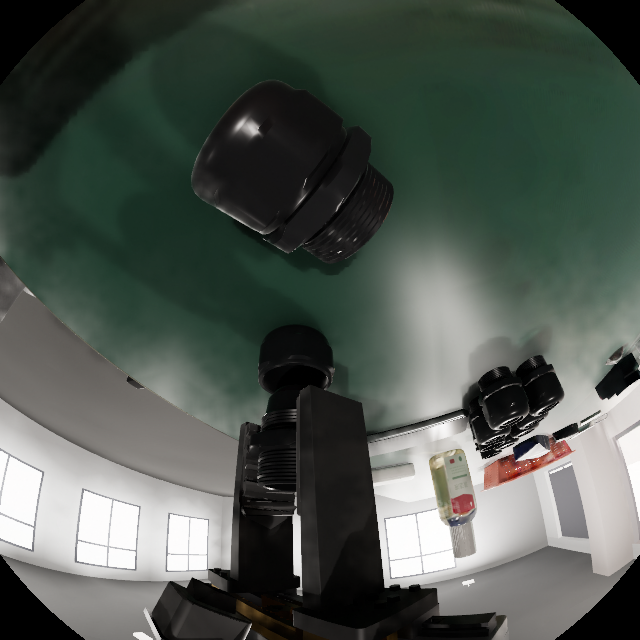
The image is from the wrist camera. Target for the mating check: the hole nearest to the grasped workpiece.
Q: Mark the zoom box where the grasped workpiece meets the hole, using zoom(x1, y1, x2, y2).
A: zoom(190, 350, 400, 560)
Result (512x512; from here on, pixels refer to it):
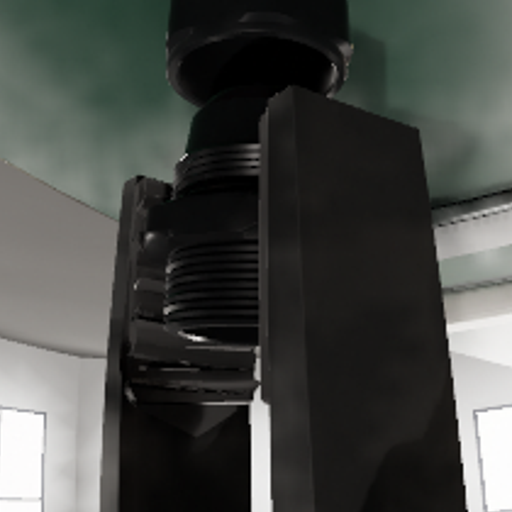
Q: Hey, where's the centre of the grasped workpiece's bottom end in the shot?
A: [261, 107]
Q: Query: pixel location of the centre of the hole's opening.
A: [256, 79]
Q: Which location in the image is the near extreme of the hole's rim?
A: [256, 36]
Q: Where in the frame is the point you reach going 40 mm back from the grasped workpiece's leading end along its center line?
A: [258, 306]
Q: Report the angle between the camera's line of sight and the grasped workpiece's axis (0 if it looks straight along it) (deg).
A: 63°
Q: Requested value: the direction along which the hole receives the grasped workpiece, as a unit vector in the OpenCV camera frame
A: [-0.05, -0.74, 0.67]
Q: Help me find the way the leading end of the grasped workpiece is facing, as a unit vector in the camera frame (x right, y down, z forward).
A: [-0.03, -0.74, 0.67]
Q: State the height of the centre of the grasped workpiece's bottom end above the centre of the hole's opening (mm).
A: 8.3 mm
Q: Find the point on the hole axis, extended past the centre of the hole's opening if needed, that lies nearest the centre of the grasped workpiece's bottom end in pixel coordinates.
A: [256, 115]
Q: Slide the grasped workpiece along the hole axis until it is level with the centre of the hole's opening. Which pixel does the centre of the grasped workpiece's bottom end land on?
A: [260, 72]
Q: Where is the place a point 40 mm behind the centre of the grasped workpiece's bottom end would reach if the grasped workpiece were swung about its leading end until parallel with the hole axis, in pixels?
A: [264, 306]
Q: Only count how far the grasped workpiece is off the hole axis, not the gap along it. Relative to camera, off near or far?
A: Near
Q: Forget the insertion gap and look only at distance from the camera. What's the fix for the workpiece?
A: Move it away from the camera.
